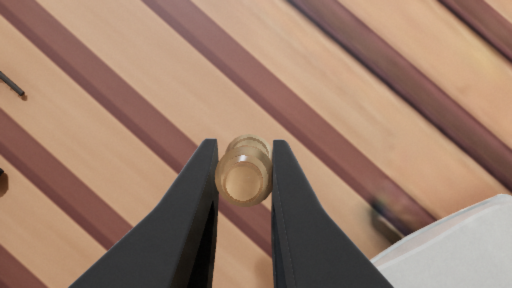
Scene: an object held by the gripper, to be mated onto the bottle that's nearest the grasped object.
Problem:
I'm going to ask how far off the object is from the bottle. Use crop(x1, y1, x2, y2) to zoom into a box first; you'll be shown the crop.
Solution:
crop(200, 120, 310, 230)
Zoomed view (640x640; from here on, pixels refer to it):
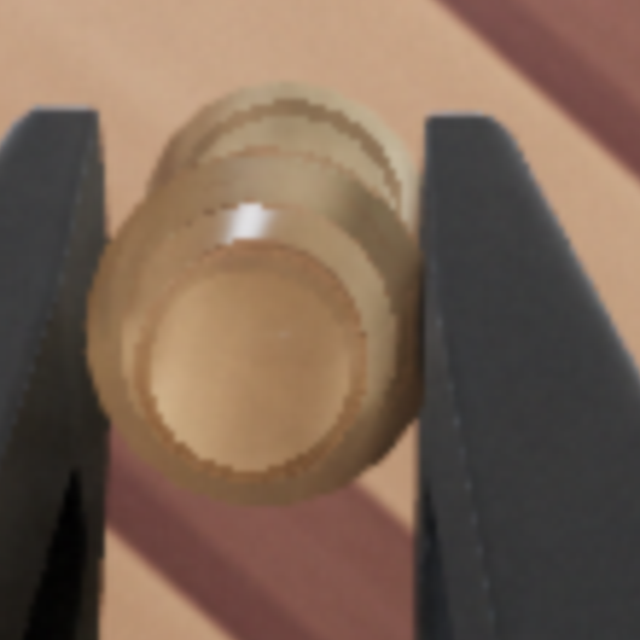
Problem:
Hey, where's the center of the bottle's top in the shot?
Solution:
(288, 216)
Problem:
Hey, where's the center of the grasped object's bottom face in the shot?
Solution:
(269, 305)
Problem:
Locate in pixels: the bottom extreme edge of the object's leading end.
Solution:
(269, 465)
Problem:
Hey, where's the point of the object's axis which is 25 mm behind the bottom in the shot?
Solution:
(251, 359)
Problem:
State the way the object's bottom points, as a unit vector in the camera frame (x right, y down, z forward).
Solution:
[0.01, -0.02, 1.00]
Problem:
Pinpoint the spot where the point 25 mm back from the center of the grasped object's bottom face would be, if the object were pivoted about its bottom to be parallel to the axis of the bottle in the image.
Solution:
(268, 301)
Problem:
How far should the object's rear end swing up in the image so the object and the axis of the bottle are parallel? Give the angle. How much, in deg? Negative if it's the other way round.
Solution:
5
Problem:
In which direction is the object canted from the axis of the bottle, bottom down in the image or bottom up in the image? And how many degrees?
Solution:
Up, 5°
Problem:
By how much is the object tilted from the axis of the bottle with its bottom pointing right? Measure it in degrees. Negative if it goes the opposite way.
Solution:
1
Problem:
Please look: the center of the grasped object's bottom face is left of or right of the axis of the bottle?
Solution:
Left
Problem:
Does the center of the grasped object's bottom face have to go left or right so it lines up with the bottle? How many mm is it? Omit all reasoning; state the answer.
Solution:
Right, 1 mm
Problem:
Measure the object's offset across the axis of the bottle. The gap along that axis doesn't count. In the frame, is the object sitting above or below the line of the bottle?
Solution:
Below
